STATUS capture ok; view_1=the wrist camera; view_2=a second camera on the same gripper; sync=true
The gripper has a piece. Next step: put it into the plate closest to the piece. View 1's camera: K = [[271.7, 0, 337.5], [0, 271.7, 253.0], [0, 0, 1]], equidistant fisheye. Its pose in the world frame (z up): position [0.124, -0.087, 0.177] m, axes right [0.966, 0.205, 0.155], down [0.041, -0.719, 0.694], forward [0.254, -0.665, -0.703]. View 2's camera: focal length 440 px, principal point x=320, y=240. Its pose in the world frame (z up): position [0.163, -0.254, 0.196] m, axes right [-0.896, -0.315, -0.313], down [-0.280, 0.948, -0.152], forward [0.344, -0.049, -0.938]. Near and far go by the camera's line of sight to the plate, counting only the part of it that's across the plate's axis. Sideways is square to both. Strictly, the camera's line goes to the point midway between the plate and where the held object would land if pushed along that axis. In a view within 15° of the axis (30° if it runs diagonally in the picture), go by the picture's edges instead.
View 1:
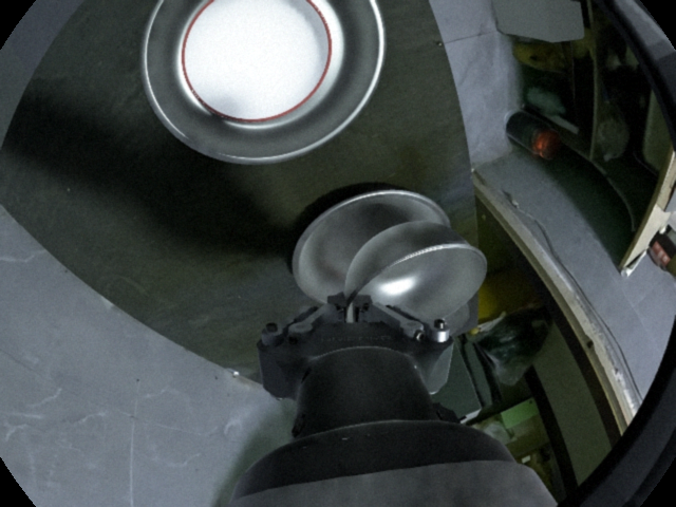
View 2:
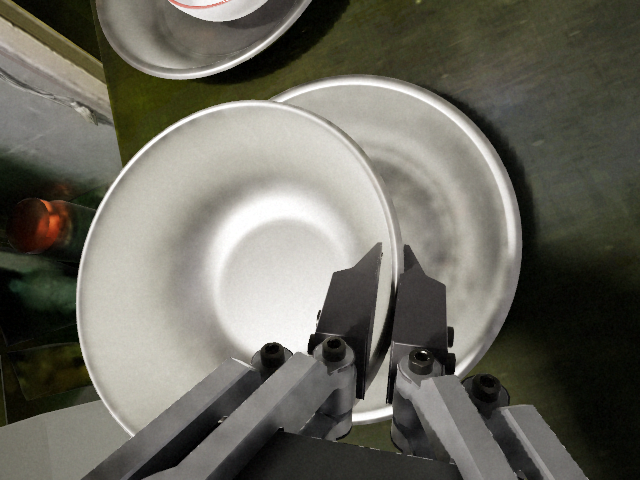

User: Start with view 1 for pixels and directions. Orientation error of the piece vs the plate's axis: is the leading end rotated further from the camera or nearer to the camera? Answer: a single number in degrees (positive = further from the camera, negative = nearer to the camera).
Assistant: -3
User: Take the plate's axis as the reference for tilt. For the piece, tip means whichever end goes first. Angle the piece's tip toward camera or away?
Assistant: away
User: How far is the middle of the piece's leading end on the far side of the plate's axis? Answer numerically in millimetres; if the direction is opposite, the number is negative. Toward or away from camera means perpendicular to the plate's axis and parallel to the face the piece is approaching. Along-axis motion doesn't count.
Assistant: -17.3
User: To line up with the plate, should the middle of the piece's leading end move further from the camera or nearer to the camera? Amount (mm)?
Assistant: Further, 17.3 mm
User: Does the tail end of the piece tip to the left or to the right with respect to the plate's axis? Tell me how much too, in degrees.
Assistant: Right, 1°
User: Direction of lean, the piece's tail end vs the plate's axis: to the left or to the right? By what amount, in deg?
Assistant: Right, 1°
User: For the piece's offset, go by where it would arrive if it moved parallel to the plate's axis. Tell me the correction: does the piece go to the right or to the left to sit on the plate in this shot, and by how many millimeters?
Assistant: To the left, 23.0 millimeters
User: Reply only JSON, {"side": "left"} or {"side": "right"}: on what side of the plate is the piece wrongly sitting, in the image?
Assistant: {"side": "right"}
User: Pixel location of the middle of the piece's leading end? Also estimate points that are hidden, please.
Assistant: x=399, y=254
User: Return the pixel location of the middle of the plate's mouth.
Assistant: x=376, y=263
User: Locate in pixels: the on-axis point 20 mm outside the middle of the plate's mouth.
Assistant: x=382, y=278
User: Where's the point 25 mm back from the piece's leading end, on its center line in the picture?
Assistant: x=408, y=275
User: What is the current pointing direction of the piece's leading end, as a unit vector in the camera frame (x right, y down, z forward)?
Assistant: [-0.19, -0.72, 0.66]
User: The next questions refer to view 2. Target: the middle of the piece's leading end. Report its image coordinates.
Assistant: x=280, y=286
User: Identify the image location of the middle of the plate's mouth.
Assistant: x=328, y=239
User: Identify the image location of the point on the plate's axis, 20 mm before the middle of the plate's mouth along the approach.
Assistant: x=314, y=231
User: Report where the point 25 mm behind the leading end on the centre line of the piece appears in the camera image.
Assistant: x=253, y=279
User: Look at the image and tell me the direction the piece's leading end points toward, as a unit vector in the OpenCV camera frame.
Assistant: [0.34, 0.20, 0.92]
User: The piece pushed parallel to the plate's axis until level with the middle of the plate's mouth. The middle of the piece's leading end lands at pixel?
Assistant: x=292, y=287
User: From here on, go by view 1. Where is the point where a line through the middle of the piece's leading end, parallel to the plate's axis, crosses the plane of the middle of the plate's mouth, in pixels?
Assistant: x=394, y=243
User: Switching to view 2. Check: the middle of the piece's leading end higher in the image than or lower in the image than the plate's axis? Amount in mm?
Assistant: Lower, 26.9 mm
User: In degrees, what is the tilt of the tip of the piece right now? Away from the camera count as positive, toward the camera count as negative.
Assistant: -3°
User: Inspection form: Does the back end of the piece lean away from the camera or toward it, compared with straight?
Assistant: The back end leans 3° away from the camera.
